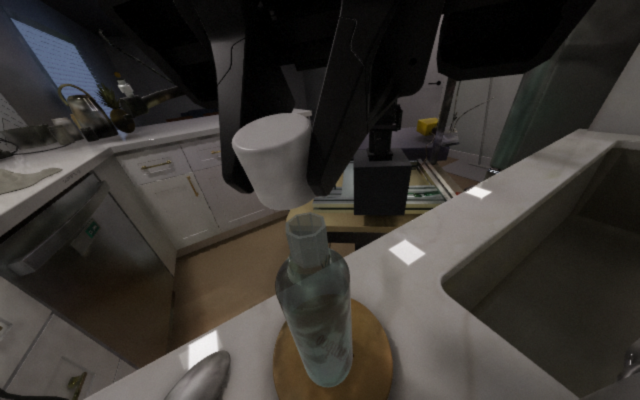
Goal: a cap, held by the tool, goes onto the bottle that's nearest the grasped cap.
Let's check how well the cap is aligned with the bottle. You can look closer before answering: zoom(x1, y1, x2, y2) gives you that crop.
zoom(150, 40, 390, 280)
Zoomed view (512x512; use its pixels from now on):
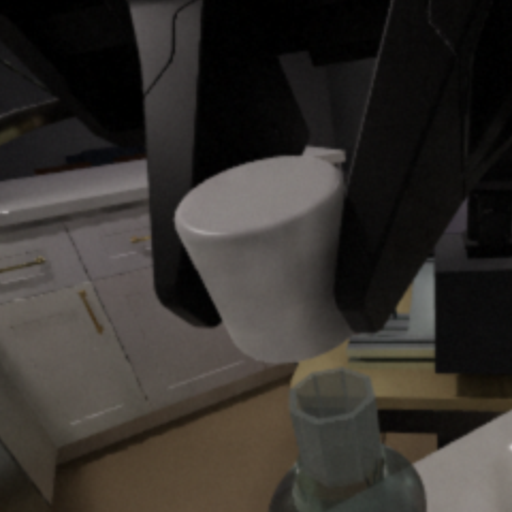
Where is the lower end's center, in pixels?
(299, 311)
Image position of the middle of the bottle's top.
(331, 393)
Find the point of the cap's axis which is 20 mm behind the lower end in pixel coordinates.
(260, 198)
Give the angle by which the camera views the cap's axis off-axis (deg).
51.5°
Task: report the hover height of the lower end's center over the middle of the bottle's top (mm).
20.8 mm
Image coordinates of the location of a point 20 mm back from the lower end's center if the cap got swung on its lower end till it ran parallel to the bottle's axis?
(274, 185)
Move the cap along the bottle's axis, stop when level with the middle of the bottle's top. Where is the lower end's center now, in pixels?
(318, 408)
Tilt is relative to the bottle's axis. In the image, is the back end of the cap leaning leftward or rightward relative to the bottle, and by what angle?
Leftward, 5.9°
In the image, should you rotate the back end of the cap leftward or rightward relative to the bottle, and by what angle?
Rightward, 5.9°
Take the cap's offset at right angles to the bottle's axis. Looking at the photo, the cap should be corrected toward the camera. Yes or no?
No
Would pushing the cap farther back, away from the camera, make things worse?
No
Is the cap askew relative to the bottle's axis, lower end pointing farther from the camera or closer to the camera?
farther
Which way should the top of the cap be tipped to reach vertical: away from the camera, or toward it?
away
